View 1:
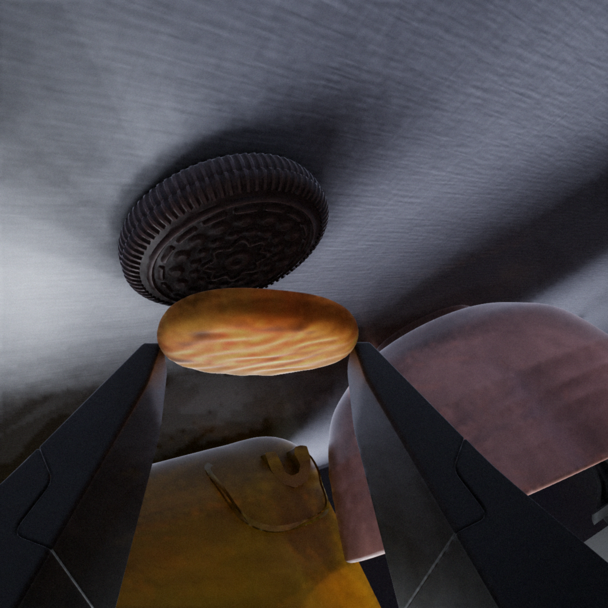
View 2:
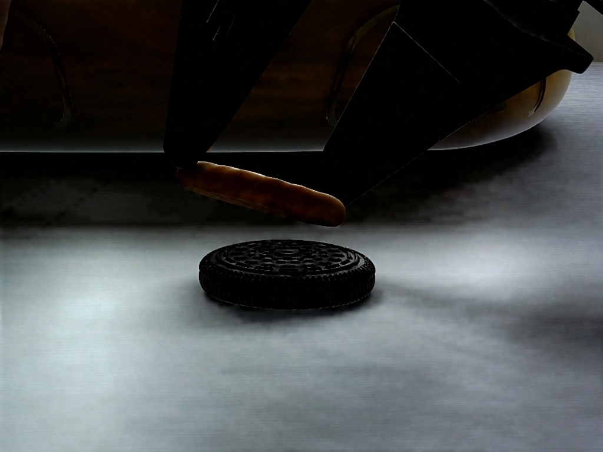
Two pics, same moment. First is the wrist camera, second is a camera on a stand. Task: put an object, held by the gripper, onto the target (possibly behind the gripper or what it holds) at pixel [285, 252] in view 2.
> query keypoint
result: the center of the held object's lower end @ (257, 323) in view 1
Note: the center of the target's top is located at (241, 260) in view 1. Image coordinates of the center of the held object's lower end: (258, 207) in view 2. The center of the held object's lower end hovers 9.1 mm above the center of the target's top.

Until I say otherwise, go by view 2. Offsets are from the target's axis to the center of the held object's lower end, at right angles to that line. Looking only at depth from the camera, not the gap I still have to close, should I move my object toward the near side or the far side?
Toward the near side.
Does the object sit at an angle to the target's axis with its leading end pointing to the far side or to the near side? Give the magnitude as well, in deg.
15.1° to the near side
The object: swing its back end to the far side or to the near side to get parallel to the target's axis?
Near side
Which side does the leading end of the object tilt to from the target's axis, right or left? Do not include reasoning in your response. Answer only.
Left
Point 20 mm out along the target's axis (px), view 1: (276, 344)
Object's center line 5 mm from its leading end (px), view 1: (257, 345)
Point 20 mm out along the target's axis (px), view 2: (286, 173)
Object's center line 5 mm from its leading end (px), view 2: (263, 188)
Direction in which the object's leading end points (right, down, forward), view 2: [-0.26, 0.97, -0.05]
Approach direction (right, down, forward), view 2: [-0.02, 0.98, 0.22]
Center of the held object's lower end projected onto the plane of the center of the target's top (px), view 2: (257, 242)
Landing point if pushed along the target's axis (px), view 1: (243, 289)
